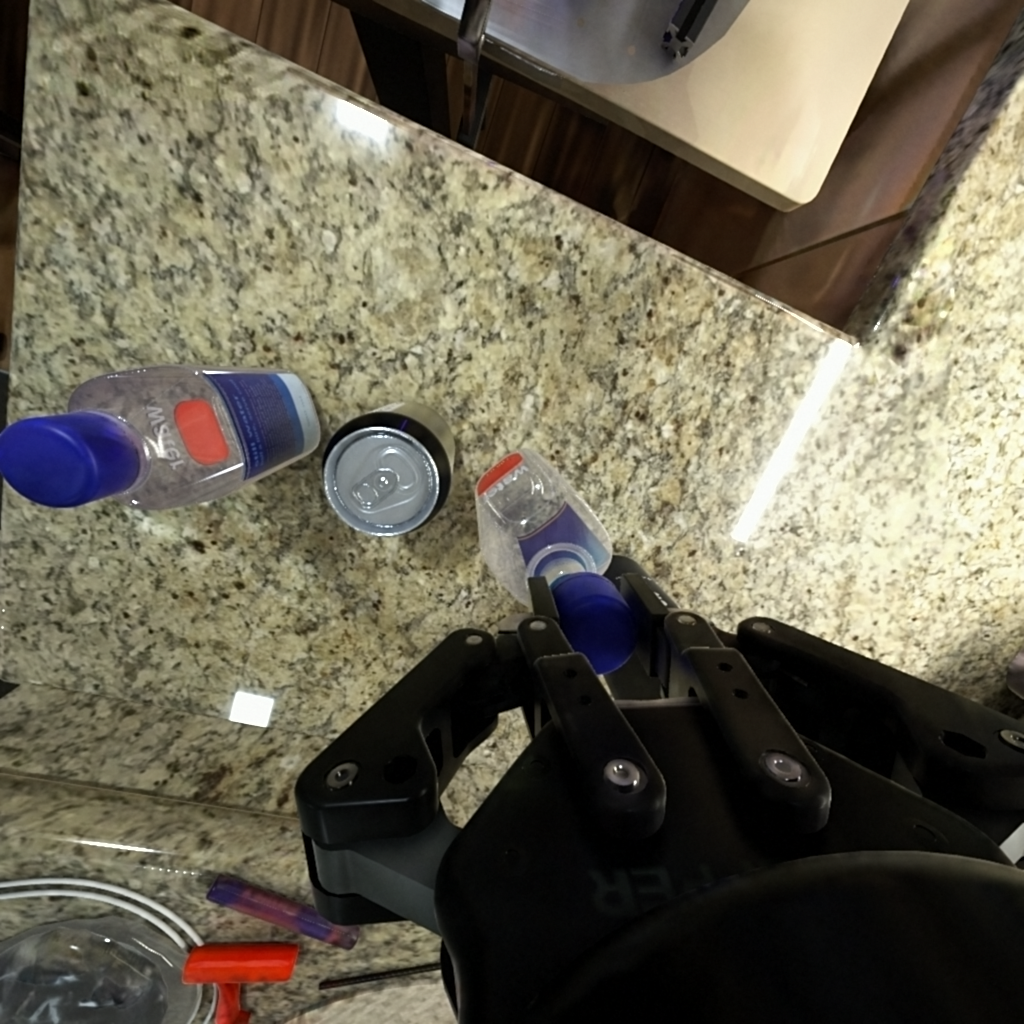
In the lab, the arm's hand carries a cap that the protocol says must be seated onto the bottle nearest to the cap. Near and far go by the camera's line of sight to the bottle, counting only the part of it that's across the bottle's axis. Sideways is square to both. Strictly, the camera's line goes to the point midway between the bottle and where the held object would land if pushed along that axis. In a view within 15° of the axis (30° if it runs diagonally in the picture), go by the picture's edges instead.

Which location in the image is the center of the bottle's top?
[570, 597]
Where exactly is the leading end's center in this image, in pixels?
[582, 608]
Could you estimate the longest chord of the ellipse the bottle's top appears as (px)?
61 px
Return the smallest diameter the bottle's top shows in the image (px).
53 px
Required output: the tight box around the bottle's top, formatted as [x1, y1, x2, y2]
[540, 569, 600, 623]
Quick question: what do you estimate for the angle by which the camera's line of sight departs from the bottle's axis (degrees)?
32°
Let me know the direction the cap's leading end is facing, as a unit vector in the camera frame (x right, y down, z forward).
[-0.05, -0.22, 0.97]
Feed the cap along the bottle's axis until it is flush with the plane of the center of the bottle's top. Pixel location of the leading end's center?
[574, 594]
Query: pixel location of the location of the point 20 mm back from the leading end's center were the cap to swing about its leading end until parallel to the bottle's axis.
[597, 638]
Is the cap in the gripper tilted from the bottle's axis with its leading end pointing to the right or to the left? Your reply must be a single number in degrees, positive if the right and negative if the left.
1
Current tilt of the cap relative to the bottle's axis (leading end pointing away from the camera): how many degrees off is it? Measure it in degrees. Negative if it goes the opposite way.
6
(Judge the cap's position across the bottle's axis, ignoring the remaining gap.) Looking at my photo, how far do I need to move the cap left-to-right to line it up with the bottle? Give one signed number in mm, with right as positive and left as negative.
-2.0 mm
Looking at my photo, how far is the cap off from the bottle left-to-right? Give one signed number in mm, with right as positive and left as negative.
+2.0 mm
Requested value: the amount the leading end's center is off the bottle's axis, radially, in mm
2.0 mm
